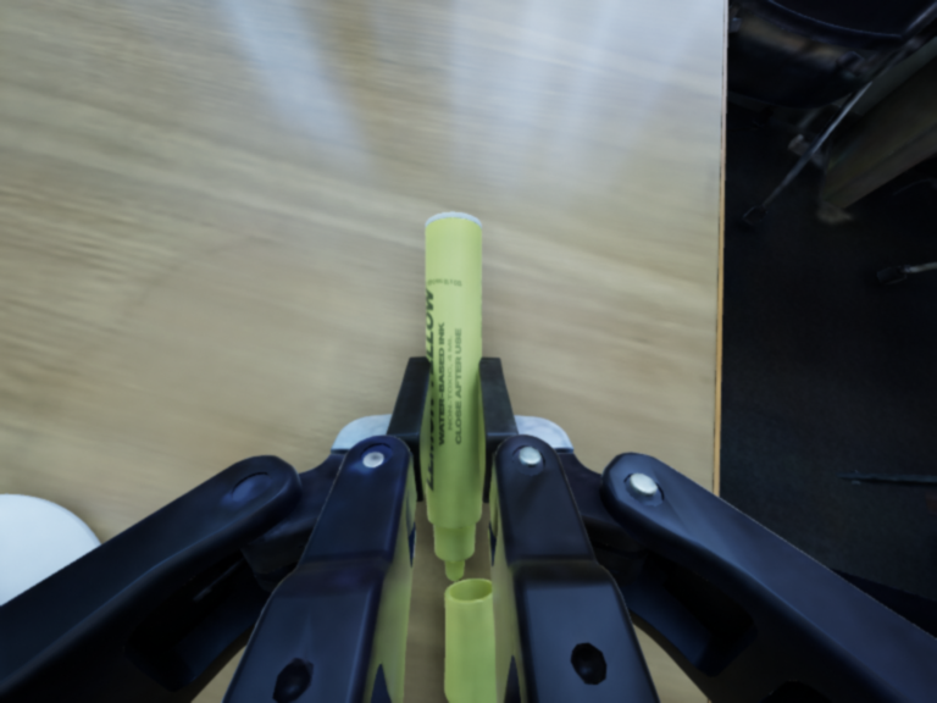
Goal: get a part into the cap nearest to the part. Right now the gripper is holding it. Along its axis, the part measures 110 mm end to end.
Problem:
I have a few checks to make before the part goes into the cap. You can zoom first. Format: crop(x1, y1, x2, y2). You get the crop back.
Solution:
crop(390, 460, 550, 620)
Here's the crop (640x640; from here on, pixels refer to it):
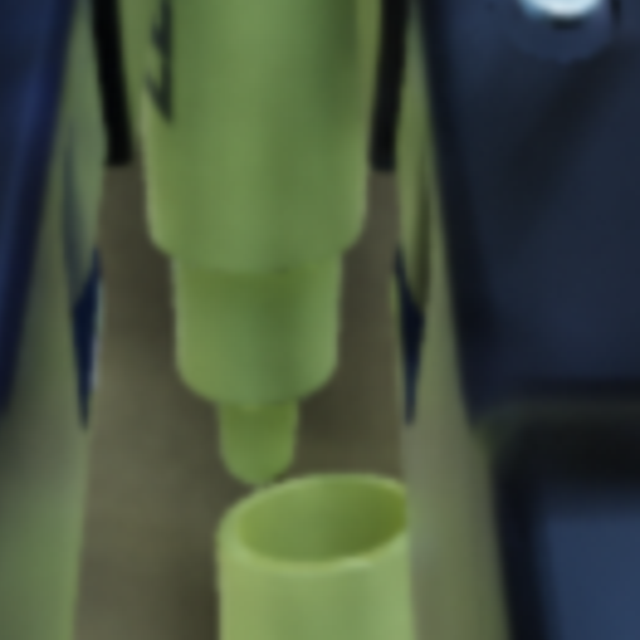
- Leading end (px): (257, 486)
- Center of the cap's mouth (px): (324, 518)
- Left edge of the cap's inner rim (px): (235, 528)
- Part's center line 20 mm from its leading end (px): (257, 210)
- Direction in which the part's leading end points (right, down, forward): [0.01, 1.00, -0.07]
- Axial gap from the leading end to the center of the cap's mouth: 2.5 mm
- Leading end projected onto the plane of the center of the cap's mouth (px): (260, 524)
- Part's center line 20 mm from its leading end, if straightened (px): (240, 193)
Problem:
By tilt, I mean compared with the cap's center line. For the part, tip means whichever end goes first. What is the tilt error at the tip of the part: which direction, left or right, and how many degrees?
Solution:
Left, 4°
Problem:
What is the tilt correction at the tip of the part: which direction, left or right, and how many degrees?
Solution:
Right, 4°
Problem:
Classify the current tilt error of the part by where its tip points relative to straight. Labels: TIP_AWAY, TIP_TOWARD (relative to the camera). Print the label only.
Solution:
TIP_AWAY
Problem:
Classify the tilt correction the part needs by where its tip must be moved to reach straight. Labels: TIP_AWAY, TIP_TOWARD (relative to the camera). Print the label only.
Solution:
TIP_TOWARD
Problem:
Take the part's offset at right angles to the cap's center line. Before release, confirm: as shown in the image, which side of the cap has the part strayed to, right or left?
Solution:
Left
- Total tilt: 13°
